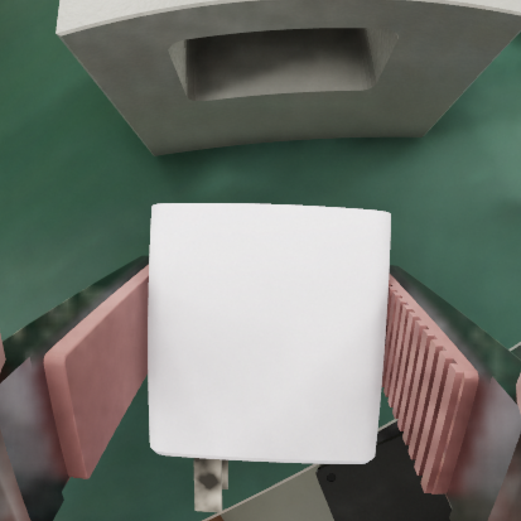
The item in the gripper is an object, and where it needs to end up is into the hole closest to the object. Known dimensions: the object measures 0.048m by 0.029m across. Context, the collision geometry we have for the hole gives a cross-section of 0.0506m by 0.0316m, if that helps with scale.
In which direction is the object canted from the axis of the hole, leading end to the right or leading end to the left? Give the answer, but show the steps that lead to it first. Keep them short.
Leading end at [272, 215]
50 mm back along its center line: [263, 436]
If it were straight, that would be at [292, 438]
The difference has a component of 28.9 px to the left
At about 4.35 px/mm, that's 28.9 / 4.35 = 6.6 mm
Its rear end leans asin(6.6 / 50) = 8° that way, so its leading end points to the right
Final answer: Right
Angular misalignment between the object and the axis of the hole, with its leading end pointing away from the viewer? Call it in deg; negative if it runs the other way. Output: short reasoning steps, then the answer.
If it were straight, the object would be seen about 78° from end-on
It's seen about 81° from end-on
Its rear end leans 81 - 78 = 3° away from the viewer, so its leading end points toward the viewer
Final answer: -3
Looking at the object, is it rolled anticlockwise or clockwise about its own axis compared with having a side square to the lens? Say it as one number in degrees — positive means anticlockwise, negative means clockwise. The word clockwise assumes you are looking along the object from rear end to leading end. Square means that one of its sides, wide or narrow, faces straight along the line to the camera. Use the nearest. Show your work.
Across its leading end, its midline runs from [165, 214] to [379, 222]
Square to the camera, that would run from [164, 214] to [379, 222]
So it's rolled about 2° anticlockwise
Final answer: 2
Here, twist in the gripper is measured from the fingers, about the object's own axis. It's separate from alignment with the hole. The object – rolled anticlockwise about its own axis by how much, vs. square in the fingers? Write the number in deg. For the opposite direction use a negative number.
1
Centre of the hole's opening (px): [283, 65]
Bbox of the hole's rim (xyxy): [164, 29, 402, 103]
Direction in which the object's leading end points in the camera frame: [0.04, -0.99, -0.15]
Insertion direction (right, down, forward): [-0.09, -0.99, -0.10]
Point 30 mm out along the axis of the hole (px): [296, 178]
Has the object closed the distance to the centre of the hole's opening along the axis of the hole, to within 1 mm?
No
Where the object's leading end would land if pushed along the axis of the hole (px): [257, 66]
